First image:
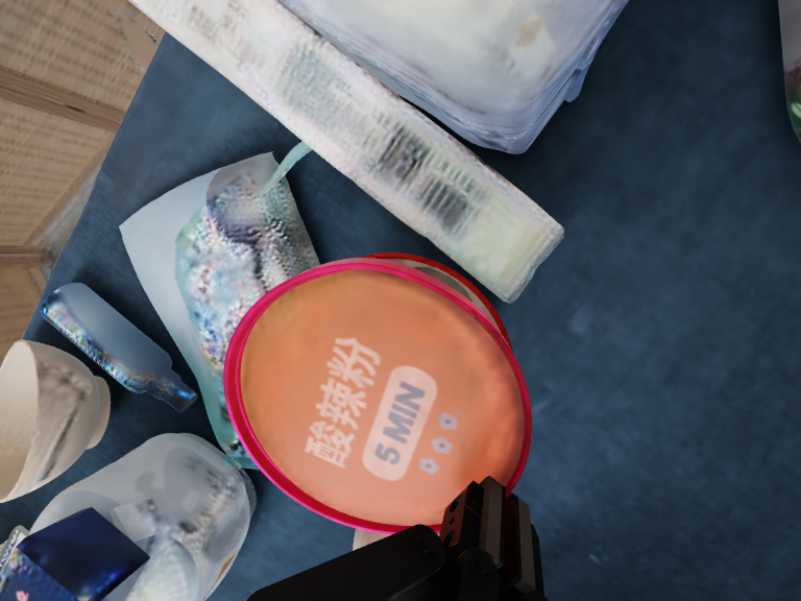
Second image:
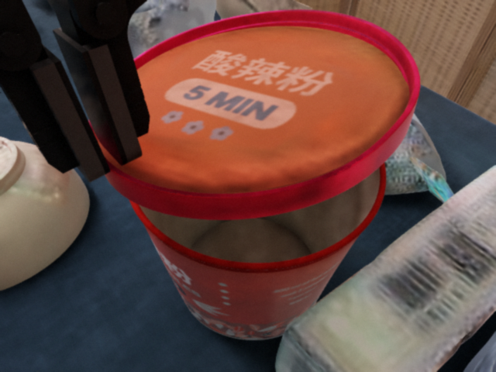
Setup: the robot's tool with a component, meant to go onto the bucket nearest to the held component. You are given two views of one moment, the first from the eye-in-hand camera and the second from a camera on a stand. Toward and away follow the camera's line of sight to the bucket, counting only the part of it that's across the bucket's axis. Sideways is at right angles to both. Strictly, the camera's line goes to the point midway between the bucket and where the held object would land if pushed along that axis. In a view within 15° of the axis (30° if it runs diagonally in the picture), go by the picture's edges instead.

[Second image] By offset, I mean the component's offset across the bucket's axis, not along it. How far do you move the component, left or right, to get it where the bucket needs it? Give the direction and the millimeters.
3.0 mm right

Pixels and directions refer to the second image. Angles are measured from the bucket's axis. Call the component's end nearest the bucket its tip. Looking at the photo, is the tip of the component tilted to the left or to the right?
To the right.

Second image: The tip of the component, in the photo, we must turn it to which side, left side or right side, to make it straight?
left

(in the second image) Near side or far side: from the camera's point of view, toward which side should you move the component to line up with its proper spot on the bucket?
Near side

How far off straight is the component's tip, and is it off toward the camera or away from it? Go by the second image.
6°, toward the camera

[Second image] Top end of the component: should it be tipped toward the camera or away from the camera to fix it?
toward

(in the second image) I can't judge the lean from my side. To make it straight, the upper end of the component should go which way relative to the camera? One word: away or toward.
toward
